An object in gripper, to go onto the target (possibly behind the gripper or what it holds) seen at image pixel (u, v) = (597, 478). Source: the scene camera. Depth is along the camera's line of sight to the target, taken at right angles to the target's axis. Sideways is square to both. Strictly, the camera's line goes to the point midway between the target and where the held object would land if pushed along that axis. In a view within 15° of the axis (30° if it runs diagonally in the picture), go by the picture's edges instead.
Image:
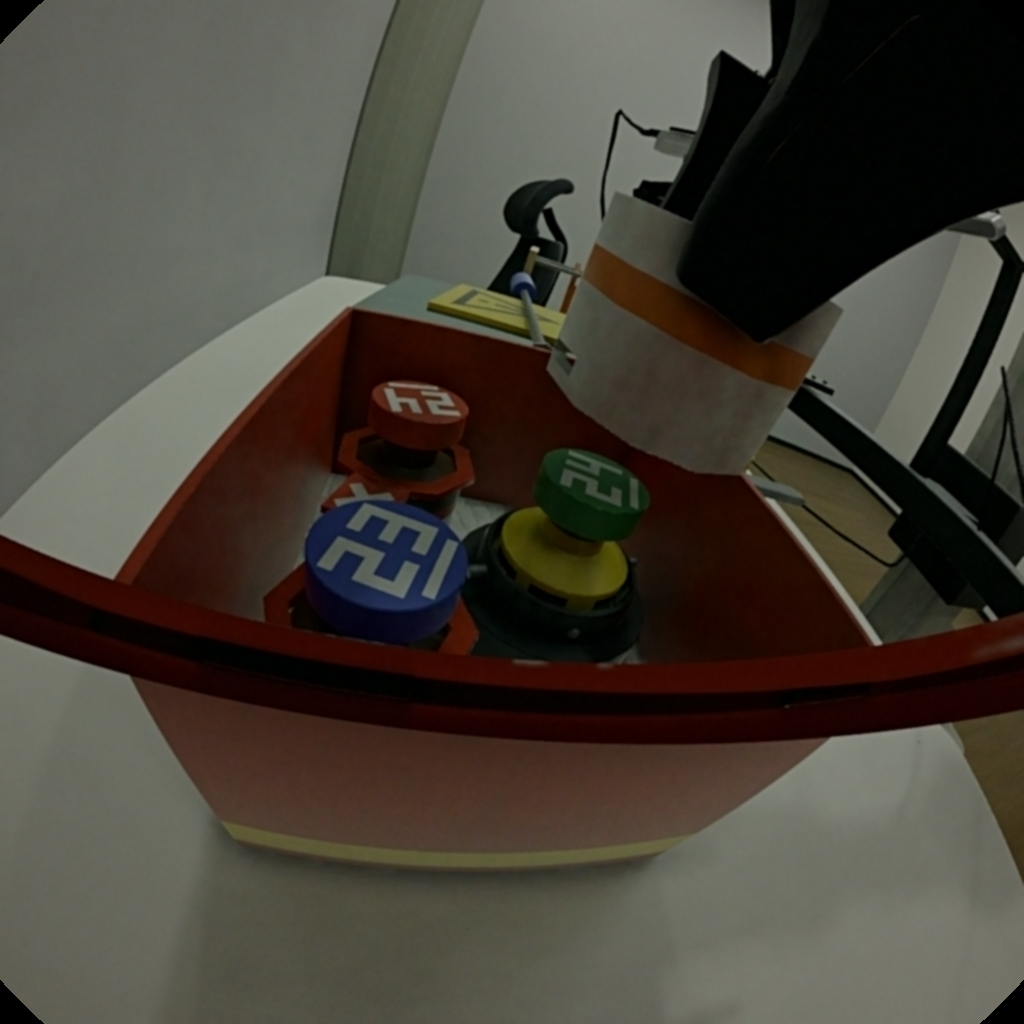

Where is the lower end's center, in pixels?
[654, 400]
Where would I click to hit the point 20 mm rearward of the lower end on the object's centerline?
[686, 338]
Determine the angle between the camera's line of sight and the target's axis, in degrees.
64.9
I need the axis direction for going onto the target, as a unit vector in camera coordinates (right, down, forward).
[-0.28, 0.79, 0.54]
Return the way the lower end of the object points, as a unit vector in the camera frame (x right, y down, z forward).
[-0.29, 0.71, 0.65]
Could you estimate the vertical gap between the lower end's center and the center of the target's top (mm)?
26.0
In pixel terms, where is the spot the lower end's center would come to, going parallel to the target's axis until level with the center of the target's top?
[619, 477]
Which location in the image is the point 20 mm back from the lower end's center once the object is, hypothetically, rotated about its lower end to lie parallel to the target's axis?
[682, 335]
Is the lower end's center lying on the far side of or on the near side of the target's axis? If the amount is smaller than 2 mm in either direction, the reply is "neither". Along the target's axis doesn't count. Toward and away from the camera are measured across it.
far side
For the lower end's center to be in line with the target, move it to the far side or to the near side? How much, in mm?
6.6 mm to the near side
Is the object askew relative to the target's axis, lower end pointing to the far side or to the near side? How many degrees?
7.0° to the far side
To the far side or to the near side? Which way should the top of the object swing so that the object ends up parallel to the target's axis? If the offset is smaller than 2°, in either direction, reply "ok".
far side
